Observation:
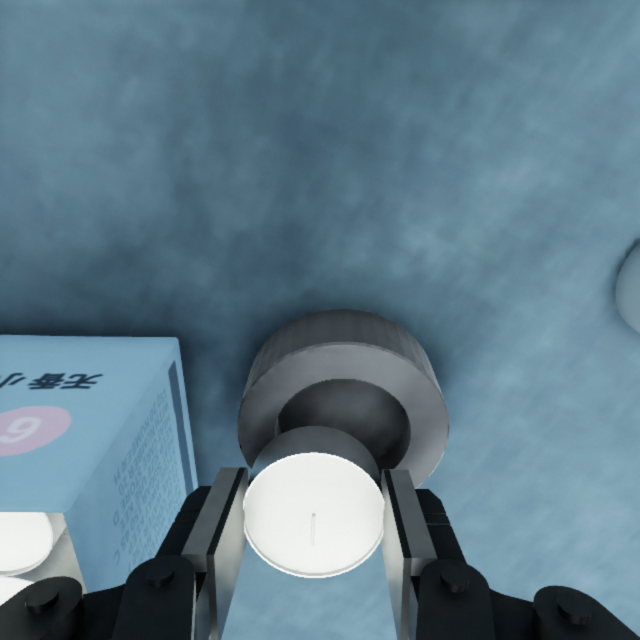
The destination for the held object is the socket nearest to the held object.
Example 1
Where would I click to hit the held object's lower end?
(315, 484)

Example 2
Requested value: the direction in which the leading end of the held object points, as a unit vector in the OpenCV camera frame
[0.02, -0.25, 0.97]

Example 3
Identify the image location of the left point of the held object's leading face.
(250, 483)

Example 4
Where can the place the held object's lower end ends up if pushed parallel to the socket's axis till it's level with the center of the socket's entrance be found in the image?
(315, 469)

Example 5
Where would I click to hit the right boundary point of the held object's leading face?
(380, 484)

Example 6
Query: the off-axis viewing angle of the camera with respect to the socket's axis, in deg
39.2

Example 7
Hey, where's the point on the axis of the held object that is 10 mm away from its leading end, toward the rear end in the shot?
(314, 505)

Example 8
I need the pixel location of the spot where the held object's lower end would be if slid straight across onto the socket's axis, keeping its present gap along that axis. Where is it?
(343, 449)

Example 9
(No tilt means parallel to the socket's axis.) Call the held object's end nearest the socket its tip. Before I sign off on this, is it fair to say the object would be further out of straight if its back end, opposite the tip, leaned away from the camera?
No

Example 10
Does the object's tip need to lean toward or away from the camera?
It needs to lean toward the camera.

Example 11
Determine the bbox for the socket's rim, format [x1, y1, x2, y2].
[275, 378, 411, 487]

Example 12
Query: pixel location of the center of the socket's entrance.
(342, 436)

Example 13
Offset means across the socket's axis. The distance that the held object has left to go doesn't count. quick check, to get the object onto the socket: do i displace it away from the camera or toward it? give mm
toward the camera, 12.8 mm

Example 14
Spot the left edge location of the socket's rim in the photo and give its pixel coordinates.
(274, 435)

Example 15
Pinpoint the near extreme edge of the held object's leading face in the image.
(314, 425)

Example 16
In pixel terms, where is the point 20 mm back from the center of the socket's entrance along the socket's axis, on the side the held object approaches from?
(344, 487)
